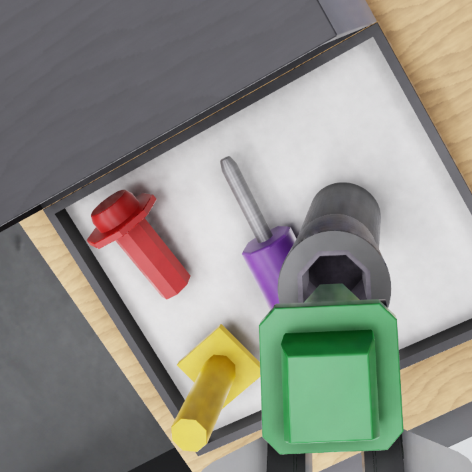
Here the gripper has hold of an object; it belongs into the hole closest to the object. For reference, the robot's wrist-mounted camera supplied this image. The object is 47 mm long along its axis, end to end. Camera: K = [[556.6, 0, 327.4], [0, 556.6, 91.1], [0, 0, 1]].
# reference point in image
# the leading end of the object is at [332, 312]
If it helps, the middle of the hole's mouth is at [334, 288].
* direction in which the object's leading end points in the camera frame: [0.02, 0.11, 0.99]
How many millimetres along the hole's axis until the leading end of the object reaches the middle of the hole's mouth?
Can't tell exactly from nearly end-on: about 0 to 14 mm. A side view would help.
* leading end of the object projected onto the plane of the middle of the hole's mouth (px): [332, 301]
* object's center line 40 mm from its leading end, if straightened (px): [329, 375]
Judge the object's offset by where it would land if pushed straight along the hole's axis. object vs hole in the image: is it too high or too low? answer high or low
low
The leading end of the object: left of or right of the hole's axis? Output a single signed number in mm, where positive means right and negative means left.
0
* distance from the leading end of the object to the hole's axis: 3 mm
